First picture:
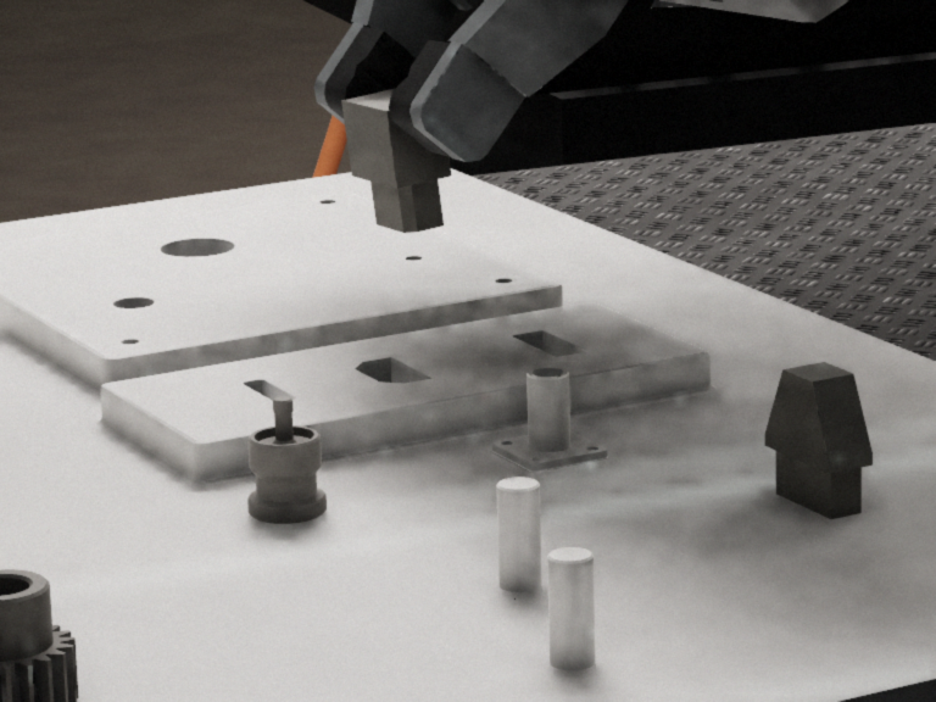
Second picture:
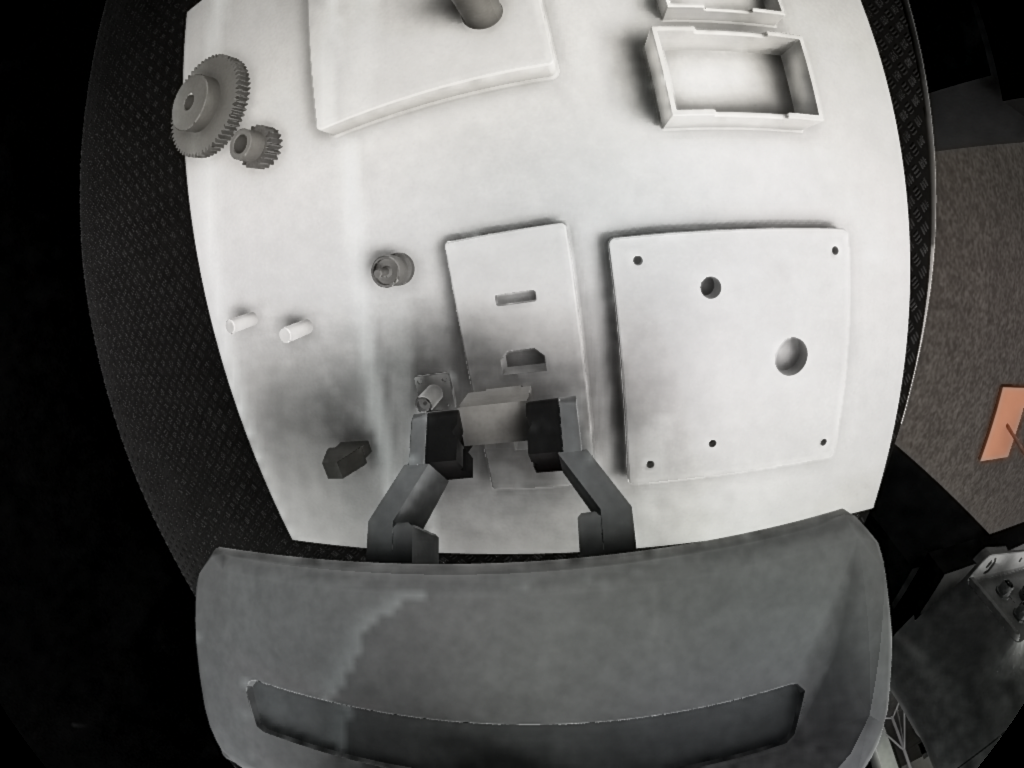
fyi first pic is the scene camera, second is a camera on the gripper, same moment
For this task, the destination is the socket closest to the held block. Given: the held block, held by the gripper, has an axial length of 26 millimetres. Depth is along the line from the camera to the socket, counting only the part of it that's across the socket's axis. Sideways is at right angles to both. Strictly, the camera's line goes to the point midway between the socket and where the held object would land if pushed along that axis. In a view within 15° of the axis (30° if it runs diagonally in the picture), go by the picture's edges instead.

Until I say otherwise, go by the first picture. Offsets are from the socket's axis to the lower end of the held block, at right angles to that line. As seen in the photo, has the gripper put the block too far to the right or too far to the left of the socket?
It has put it too far to the right.

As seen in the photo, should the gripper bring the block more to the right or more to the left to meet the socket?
It should bring it more to the left.

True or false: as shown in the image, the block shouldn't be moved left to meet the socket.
False

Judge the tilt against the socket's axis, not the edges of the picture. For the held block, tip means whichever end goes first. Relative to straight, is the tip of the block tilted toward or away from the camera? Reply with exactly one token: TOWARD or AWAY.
TOWARD

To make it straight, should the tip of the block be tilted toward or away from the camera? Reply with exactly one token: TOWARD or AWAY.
AWAY

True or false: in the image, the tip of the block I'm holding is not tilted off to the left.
True

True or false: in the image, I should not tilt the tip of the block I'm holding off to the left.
False

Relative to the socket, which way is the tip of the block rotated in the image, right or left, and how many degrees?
Right, 6 degrees
